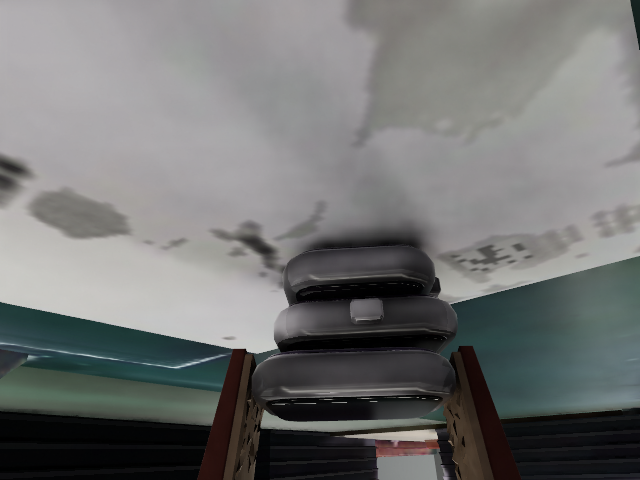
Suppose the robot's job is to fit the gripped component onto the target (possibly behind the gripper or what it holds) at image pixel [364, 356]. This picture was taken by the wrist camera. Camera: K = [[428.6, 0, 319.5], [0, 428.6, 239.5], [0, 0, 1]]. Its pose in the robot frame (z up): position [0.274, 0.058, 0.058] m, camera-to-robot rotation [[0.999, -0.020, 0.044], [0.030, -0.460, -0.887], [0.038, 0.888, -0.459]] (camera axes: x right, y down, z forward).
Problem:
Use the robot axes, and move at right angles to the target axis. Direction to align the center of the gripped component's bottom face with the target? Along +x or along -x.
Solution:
+x
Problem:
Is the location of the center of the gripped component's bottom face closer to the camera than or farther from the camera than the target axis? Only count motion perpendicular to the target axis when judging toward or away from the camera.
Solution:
closer
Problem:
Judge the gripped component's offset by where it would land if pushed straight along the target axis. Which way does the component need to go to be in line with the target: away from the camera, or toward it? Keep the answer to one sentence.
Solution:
It needs to go away from the camera.
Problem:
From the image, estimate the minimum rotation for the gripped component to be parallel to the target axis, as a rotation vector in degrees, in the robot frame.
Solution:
[2, 1, 0]
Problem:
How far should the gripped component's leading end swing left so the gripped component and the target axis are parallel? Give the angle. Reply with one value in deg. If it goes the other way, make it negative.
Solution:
1.1
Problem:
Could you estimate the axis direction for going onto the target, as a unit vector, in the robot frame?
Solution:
[0.00, 0.00, -1.00]
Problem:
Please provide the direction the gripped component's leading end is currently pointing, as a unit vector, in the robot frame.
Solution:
[0.02, -0.04, -1.00]
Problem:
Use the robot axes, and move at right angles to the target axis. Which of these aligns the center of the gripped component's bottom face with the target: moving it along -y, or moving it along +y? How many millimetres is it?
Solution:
-y, 4.5 mm
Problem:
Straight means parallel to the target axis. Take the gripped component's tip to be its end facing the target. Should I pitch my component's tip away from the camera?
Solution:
No.
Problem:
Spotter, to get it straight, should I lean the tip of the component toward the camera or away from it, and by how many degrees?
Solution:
Toward the camera, 2.4°
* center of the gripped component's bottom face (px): [350, 359]
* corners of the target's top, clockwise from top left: [282, 345], [454, 336], [428, 365], [296, 371]
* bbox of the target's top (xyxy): [282, 336, 454, 371]
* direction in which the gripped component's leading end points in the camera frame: [-0.02, -0.87, 0.49]
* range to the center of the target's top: 13.2 cm
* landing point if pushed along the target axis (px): [350, 353]
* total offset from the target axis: 6.4 mm
